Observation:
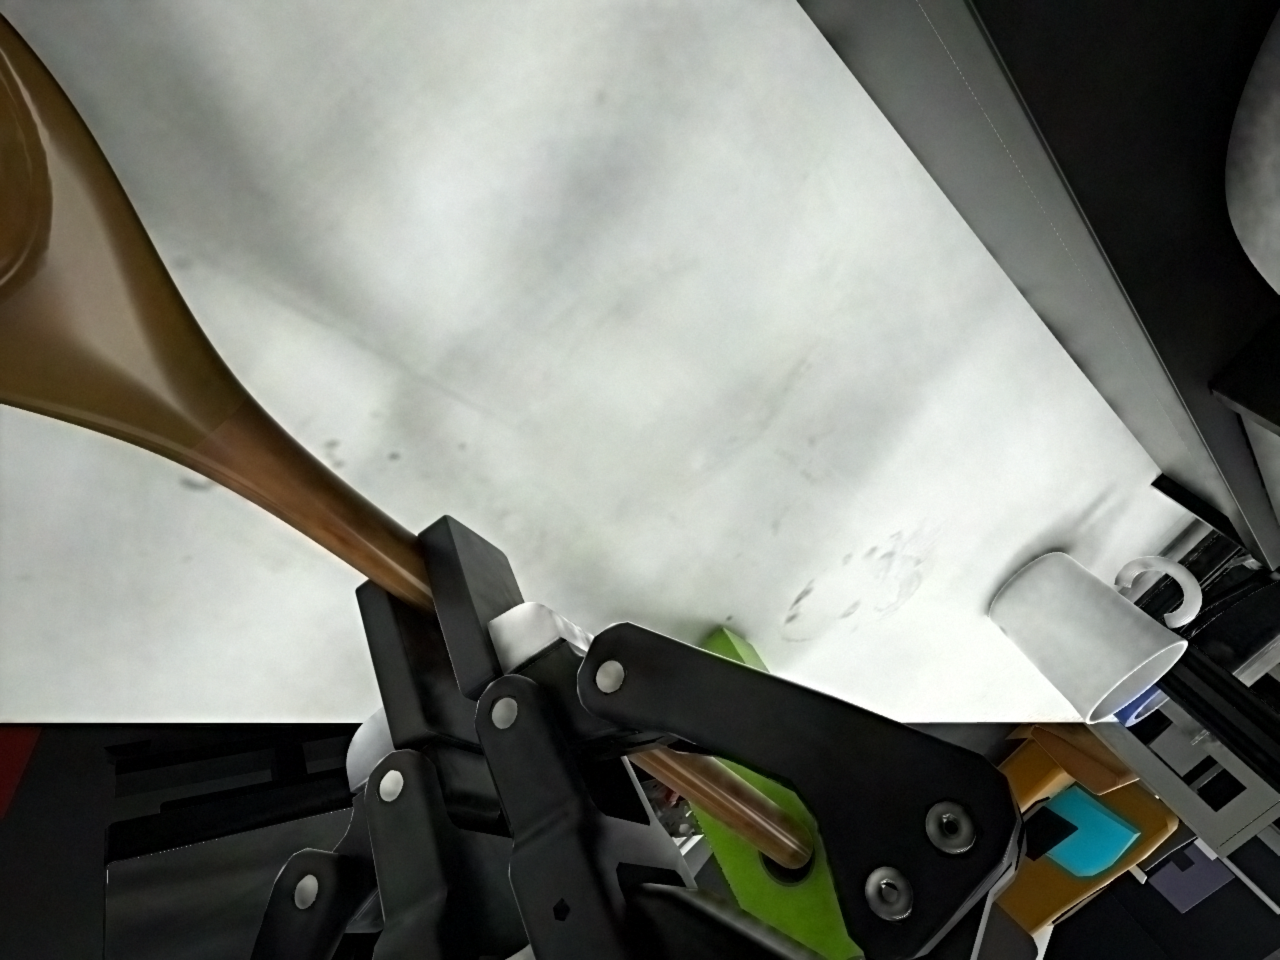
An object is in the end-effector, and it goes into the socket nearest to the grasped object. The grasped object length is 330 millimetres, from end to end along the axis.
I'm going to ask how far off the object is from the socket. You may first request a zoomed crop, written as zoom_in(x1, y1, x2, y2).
zoom_in(690, 770, 860, 940)
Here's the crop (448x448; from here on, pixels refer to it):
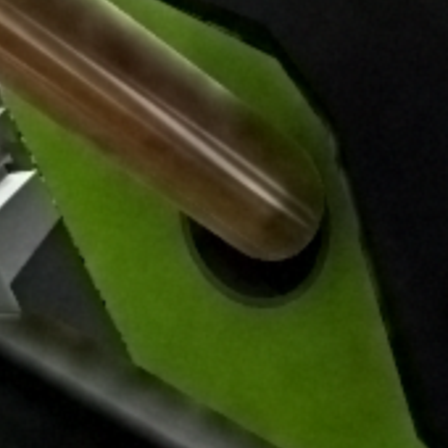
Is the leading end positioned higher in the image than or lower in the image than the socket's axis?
Higher
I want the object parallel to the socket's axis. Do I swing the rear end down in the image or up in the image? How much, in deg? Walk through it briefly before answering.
Leading end at (273, 199)
50 mm back along its center line: (125, 90)
If it were straight, that would be at (119, 180)
The difference has a component of 89.9 px up in the image
At about 8.99 px/mm, that's 89.9 / 8.99 = 10.0 mm
Its rear end leans asin(10.0 / 50) = 12° that way, so its leading end points down in the image
Final answer: Down, 12 deg
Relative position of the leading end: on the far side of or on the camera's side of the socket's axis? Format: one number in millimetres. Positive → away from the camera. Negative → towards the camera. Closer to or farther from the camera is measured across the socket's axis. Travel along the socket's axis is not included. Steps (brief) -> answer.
Leading end at (273, 199), socket at (253, 216)
Gap along the axis ≈ 4.4 mm
Pushed straight in, it lands at (284, 201)
Its miss has a component of 30.9 px towards the camera
Scale that way ≈ 6.77 px/mm
Offset = 30.9 / 6.77 = 4.6 mm
Final answer: -4.6
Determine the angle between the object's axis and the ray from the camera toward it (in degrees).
24 deg
